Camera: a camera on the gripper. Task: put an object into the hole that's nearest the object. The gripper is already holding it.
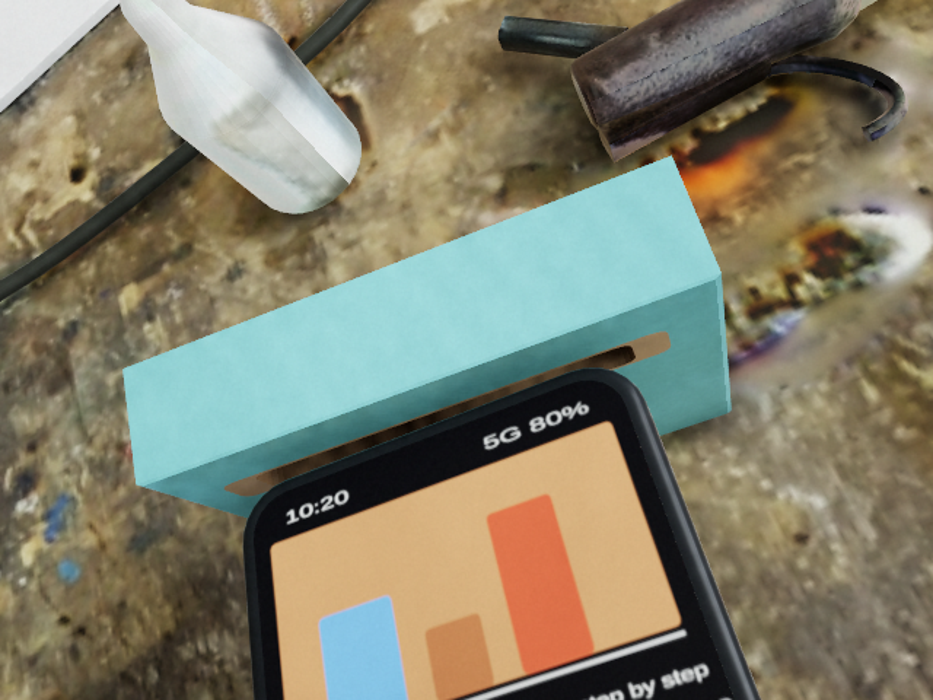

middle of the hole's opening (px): (441, 419)
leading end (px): (431, 434)
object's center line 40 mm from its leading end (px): (474, 633)
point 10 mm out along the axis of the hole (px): (453, 464)
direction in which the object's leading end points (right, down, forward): [-0.21, -0.80, 0.57]
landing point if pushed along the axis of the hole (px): (425, 410)
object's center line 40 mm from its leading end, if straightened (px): (484, 641)
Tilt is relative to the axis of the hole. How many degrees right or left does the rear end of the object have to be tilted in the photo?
2° right.
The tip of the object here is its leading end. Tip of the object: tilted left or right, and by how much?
Right by 2°
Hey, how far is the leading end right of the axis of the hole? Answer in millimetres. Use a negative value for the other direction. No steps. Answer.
-3
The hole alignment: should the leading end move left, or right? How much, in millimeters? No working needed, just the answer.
right, 3 mm
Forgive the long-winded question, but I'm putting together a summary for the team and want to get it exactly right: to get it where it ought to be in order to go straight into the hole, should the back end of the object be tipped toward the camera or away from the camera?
Away
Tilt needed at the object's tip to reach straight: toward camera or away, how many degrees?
Toward, 11°
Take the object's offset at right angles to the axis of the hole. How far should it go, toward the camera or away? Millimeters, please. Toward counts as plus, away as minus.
-8 mm
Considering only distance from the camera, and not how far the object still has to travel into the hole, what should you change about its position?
Move it farther from the camera
